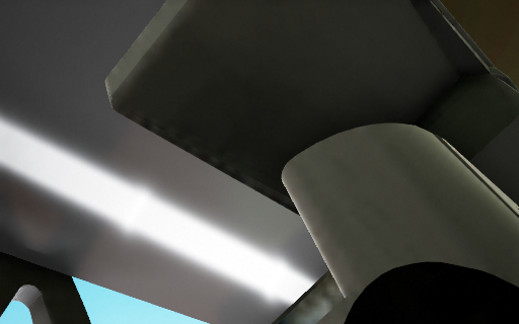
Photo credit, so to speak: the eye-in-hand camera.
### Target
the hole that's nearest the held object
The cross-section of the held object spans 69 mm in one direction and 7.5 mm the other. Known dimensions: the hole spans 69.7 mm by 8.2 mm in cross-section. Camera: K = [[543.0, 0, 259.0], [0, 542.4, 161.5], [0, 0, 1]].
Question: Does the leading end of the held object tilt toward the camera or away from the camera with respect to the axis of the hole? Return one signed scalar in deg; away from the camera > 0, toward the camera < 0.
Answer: -3
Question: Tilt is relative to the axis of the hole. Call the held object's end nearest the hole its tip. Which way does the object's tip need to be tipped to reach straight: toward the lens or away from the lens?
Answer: Away from the lens, by 3°.
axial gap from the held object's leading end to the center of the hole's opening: 0.3 mm
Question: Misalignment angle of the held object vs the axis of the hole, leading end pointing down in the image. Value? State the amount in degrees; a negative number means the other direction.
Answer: 2
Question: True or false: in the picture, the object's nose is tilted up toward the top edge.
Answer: False
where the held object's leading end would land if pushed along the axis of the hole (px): [328, 259]
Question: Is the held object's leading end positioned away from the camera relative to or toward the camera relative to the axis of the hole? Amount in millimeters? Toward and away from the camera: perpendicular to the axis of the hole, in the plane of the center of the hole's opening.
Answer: 0.2 mm toward
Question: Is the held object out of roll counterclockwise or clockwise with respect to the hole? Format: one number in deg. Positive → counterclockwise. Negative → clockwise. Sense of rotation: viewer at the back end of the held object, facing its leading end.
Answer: -1
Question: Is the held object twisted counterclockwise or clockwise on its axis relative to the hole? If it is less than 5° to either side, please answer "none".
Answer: none
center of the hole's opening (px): [327, 259]
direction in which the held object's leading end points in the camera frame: [0.70, 0.43, 0.56]
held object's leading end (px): [327, 259]
